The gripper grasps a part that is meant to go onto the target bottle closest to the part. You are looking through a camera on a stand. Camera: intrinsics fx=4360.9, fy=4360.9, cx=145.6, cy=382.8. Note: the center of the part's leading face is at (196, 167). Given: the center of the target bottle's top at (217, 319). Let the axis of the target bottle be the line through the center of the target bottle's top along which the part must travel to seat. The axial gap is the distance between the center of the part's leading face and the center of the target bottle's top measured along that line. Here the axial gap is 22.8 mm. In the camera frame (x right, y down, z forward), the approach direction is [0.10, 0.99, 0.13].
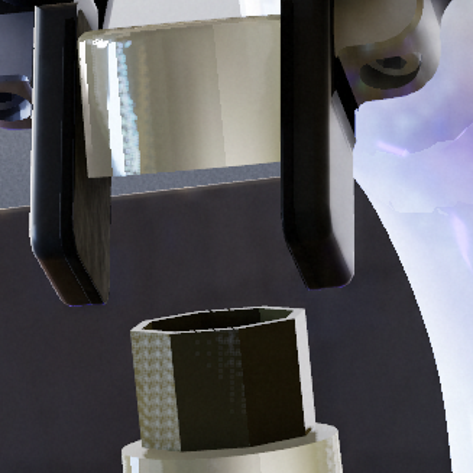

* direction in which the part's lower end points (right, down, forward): [0.09, 0.99, 0.06]
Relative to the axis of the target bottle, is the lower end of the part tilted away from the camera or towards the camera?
towards
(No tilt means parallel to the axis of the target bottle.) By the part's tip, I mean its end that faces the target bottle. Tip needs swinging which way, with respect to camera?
Away from the camera.
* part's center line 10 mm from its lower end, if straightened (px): (189, 95)
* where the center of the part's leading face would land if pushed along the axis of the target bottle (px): (212, 330)
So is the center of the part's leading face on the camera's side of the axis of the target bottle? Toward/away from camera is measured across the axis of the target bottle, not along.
yes
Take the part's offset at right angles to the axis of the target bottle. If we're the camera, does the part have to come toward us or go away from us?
away from us
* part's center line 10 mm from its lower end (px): (190, 95)
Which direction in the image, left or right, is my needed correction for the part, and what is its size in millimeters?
Right, 1 mm
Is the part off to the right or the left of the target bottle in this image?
The left
